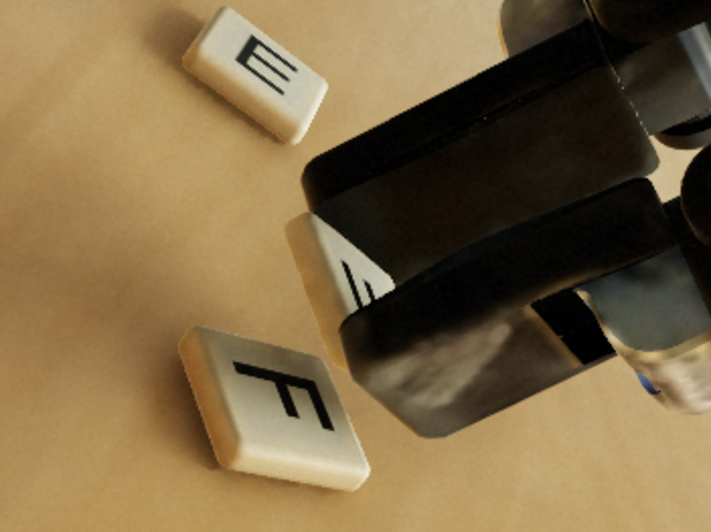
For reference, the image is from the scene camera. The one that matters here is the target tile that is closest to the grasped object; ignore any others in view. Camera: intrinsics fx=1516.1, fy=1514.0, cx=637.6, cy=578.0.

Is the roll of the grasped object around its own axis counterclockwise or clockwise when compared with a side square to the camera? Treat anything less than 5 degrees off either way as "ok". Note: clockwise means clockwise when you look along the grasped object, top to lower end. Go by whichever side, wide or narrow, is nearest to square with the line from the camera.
clockwise

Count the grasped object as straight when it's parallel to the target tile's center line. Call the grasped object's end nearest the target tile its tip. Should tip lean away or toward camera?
away

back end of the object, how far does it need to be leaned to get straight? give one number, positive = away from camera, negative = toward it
-8.9°

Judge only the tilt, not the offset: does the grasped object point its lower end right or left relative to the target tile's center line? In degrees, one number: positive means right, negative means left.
-20.0

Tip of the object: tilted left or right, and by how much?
Left by 20.0°

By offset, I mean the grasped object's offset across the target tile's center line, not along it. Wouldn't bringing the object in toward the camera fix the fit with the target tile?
Yes

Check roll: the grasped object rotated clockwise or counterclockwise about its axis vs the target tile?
counterclockwise

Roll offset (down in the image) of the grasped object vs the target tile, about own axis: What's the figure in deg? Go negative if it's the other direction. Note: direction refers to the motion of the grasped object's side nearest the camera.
9.2

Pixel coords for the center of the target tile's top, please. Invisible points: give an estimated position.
[284, 397]

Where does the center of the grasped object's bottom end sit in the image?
[344, 319]

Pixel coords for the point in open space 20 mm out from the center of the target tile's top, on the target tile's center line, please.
[386, 274]

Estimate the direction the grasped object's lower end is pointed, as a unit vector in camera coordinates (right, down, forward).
[-0.88, 0.42, 0.24]

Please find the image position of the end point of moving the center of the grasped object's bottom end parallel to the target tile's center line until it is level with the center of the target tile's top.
[311, 360]
